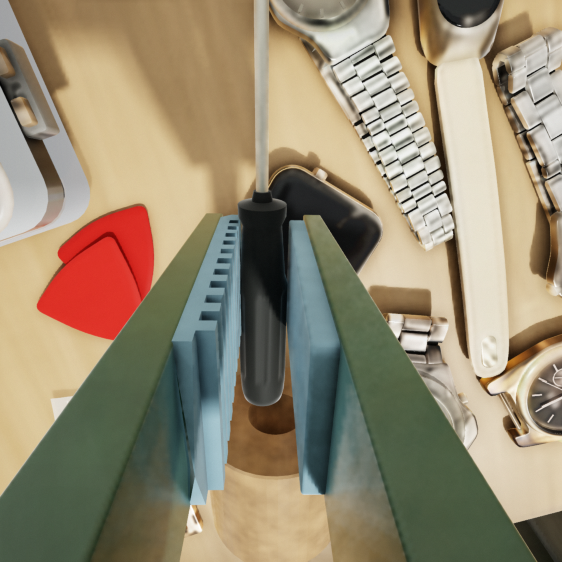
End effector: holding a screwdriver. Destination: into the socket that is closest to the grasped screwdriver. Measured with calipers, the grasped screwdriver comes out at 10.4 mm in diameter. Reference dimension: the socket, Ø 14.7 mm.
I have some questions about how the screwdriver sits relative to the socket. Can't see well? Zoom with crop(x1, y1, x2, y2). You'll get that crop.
crop(100, 220, 370, 490)
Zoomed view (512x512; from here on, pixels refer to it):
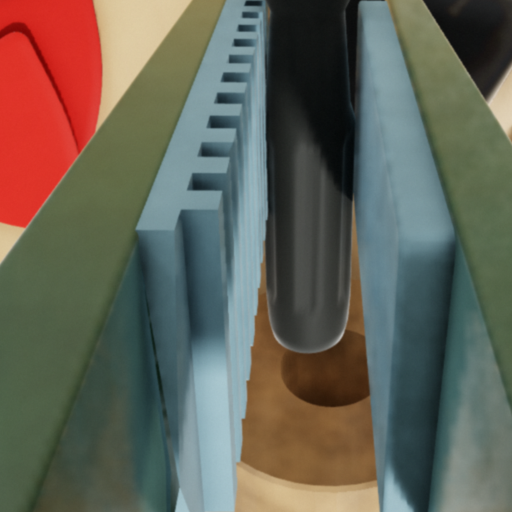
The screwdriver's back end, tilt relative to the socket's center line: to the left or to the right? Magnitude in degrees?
1° right
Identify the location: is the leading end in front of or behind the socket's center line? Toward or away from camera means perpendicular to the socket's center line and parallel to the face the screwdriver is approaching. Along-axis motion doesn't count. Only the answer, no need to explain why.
in front
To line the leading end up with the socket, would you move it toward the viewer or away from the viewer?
away
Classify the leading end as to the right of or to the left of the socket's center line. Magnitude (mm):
3.1 mm left
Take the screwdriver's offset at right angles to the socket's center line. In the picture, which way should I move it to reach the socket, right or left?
right
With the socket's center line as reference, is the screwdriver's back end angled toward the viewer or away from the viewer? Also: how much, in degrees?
1° toward
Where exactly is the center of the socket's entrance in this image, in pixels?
[332, 365]
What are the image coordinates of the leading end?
[308, 332]
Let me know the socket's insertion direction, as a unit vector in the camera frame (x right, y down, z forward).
[0.00, 0.90, 0.44]
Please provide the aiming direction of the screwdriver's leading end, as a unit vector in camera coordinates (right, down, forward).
[-0.02, 0.89, 0.46]
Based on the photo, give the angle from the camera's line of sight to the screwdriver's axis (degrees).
46
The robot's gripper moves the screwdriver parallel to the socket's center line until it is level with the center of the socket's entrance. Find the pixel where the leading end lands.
[310, 393]
